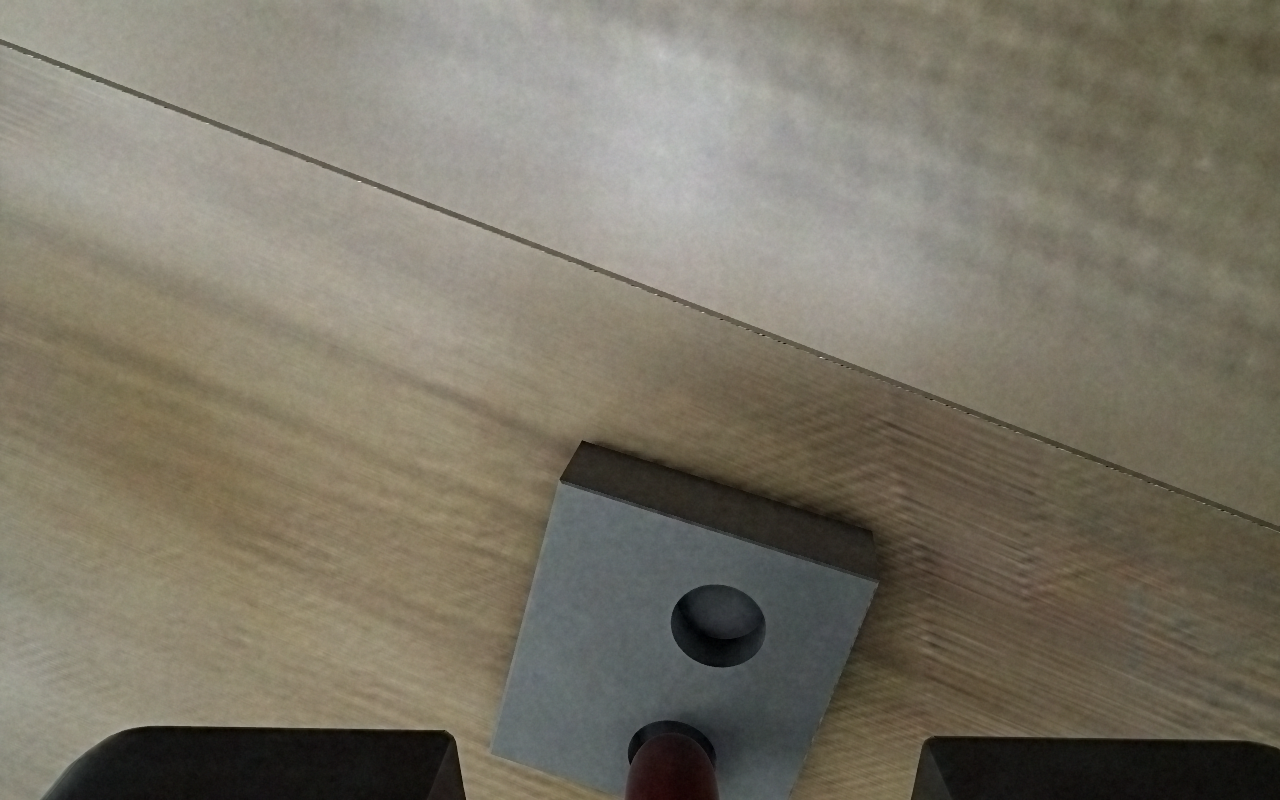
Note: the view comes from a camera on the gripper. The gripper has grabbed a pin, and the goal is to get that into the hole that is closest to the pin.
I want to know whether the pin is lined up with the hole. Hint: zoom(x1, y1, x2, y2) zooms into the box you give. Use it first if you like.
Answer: zoom(580, 630, 750, 800)
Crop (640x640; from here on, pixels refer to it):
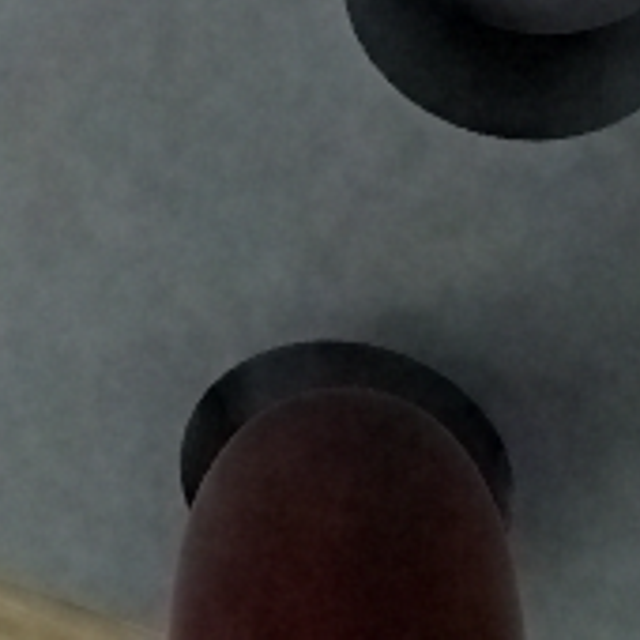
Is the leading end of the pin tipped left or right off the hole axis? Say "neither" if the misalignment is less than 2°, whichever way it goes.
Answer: left
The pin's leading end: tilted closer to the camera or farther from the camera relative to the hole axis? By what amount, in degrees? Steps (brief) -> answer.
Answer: If it were straight, the pin would be seen about 41° from end-on
It's seen about 24° from end-on
Its tail end leans 41 - 24 = 17° closer to the camera, so its leading end points farther from the camera
So: farther, 17°
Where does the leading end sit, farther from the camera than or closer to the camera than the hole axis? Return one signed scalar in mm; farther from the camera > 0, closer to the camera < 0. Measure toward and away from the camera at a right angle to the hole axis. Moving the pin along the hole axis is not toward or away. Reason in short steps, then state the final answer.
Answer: Leading end at [343, 524], hole at [346, 482]
Gap along the axis ≈ 4.1 mm
Pushed straight in, it lands at [352, 476]
Its miss has a component of 7.4 px closer to the camera
Scale that way ≈ 14.12 px/mm
Offset = 7.4 / 14.12 = 0.5 mm
So: -0.5
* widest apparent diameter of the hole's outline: 340 px
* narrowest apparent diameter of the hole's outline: 272 px
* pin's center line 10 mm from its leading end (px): [345, 605]
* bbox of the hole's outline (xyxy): [179, 340, 514, 619]
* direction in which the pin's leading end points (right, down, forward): [0.02, -0.05, 1.00]
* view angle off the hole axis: 40°
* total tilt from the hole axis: 18°
